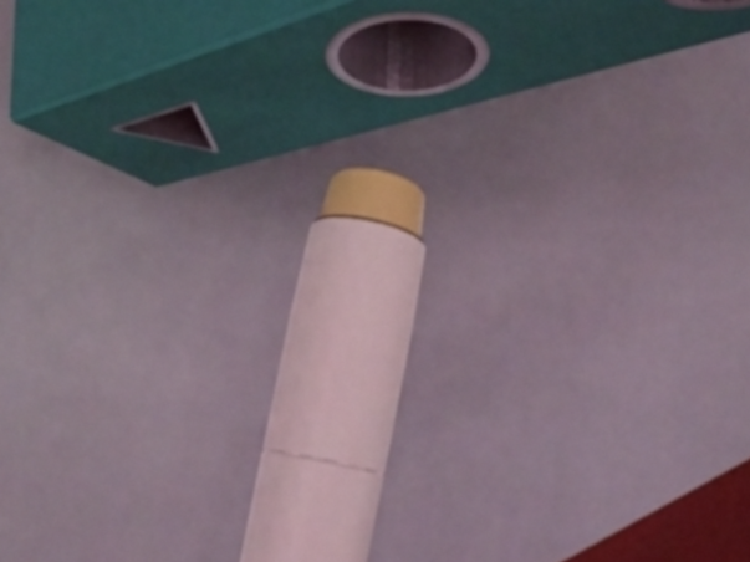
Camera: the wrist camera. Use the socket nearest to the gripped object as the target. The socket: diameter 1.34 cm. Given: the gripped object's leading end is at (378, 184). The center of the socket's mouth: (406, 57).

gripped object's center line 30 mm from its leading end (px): (319, 482)
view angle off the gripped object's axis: 71°
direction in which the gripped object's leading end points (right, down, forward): [0.19, -0.98, 0.02]
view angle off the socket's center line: 62°
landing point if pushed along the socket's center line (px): (381, 73)
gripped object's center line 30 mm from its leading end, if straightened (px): (372, 487)

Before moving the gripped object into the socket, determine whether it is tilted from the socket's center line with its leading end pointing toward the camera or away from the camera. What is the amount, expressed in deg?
toward, 2°

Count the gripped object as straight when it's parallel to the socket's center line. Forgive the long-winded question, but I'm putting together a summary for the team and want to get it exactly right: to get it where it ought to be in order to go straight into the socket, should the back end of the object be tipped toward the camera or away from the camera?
Toward

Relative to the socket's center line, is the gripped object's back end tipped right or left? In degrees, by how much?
left, 10°

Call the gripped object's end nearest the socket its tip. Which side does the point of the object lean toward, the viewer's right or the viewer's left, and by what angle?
The viewer's right, 10°

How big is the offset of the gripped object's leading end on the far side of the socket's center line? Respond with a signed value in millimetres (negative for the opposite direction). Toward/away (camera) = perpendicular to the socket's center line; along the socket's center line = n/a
3.0
